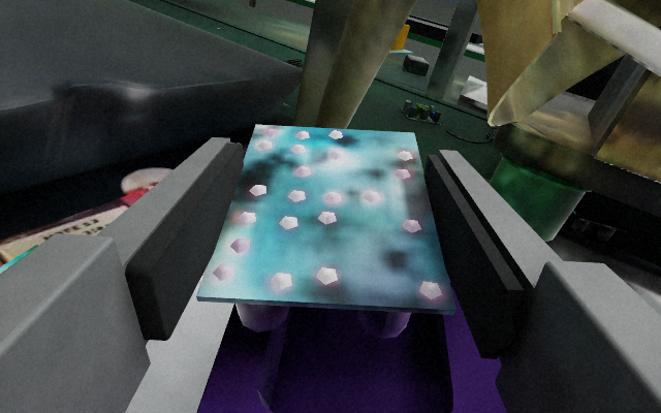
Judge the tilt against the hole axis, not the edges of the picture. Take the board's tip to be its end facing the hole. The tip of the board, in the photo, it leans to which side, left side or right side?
left
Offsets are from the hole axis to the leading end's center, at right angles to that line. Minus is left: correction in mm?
5.3 mm
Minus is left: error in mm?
-5.3 mm
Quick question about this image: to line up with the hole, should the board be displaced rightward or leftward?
It should be displaced rightward.
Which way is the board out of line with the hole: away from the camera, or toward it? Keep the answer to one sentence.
It is out of line away from the camera.
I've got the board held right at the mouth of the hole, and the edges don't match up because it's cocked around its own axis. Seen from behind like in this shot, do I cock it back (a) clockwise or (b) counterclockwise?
a
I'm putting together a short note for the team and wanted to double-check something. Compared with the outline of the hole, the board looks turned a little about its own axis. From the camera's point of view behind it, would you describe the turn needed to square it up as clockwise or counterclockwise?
Clockwise
